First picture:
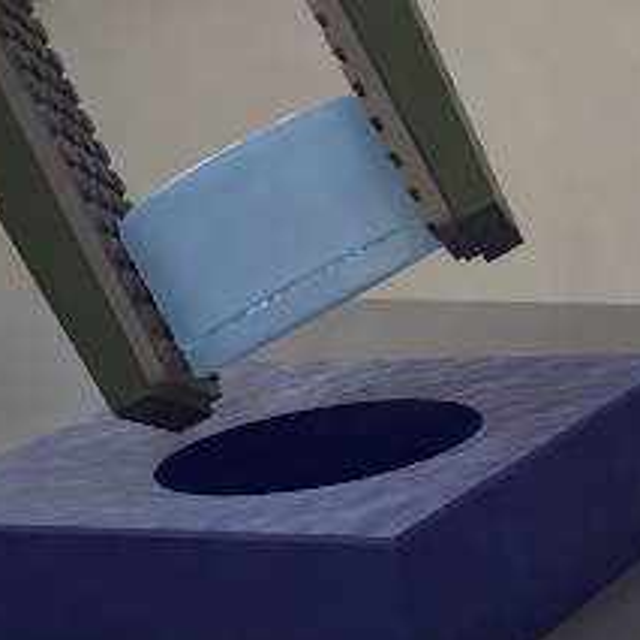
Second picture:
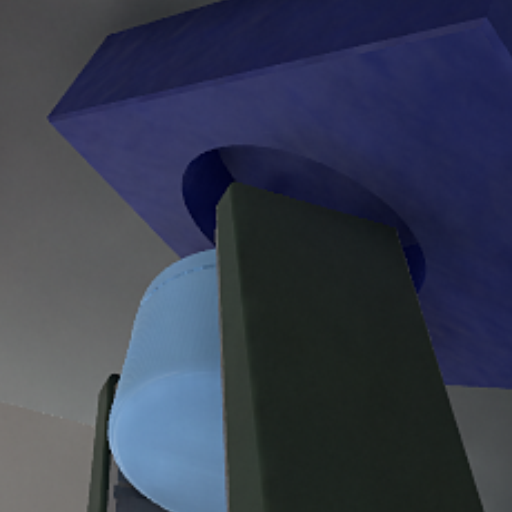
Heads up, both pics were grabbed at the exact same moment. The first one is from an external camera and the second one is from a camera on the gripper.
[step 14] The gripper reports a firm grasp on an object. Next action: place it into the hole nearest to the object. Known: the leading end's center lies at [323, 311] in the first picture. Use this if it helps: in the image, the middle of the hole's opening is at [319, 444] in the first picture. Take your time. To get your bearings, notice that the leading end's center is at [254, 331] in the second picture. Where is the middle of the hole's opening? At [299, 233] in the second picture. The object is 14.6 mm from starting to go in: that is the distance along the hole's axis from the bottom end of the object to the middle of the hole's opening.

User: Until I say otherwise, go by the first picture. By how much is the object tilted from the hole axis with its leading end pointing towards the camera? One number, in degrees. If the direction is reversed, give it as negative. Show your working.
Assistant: If it were straight, the object would be seen about 80° from end-on
It's seen about 91° from end-on
Its back end leans 91 - 80 = 11° farther from the camera, so its leading end points closer to the camera
=> 11

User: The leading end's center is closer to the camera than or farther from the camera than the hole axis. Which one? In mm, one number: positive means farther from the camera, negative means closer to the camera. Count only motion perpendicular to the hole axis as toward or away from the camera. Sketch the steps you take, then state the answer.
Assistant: The first picture: leading end at [323, 311], hole at [319, 444]
The second picture: leading end at [254, 331], hole at [299, 233]
Let g be the gap along the axis, d the offset away from the first picture's camera, and s the offset to the right in the first picture
s ≈ 3.0 mm
In the first picture it looks 14.3 mm out along the axis: 0.97 g + 0.24 d = 14.3
In the second picture it looks -0.1 mm across the axis (right is positive): 1.0 d - 0.08 s = -0.1
Solving: g = 14.7 mm, d = 0.1 mm
=> 0.1

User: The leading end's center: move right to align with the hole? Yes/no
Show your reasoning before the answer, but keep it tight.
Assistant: Leading end at [323, 311], hole at [319, 444]
Gap along the axis ≈ 14.6 mm
Pushed straight in, it lands at [346, 439]
Its miss has a component of 27.2 px right
Scale that way ≈ 8.99 px/mm
Offset = 27.2 / 8.99 = 3.0 mm
=> no

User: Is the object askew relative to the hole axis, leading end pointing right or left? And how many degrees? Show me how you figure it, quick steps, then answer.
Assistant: Leading end at [323, 311]
10 mm back along its center line: [279, 230]
If it were straight, that would be at [308, 221]
The difference has a component of 30.1 px left
At about 9.21 px/mm, that's 30.1 / 9.21 = 3.3 mm
Its back end leans asin(3.3 / 10) = 19° that way, so its leading end points right
=> 19° right
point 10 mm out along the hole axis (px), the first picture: [303, 357]
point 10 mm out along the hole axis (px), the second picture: [272, 293]
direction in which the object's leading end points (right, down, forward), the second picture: [0.10, -0.50, 0.86]
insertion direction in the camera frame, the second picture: [0.38, -0.66, 0.65]
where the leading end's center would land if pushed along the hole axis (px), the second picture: [294, 242]

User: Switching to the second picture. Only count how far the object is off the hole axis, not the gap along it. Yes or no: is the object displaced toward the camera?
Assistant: No

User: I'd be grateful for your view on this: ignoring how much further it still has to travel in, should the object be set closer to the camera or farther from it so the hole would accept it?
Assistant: closer
